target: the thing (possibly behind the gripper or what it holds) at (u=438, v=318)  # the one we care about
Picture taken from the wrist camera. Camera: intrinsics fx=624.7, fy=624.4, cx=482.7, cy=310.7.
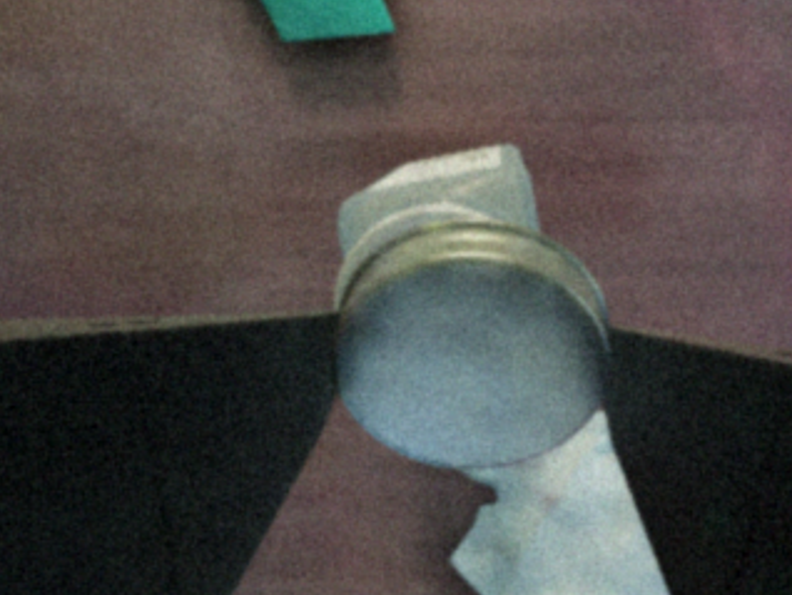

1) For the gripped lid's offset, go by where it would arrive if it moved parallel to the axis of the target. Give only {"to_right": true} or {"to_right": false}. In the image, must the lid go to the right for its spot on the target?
{"to_right": false}
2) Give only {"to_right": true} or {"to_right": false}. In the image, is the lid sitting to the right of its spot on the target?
{"to_right": true}
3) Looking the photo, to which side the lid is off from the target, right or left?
Right
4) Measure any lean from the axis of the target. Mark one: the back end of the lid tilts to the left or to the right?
right
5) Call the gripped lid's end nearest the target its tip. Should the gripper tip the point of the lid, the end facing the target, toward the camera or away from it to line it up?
Away from it
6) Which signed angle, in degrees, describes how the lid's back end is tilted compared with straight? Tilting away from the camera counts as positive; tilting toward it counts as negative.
+16°
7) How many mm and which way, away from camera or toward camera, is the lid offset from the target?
1 mm toward the camera.
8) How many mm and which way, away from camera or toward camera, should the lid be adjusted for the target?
1 mm away from the camera.
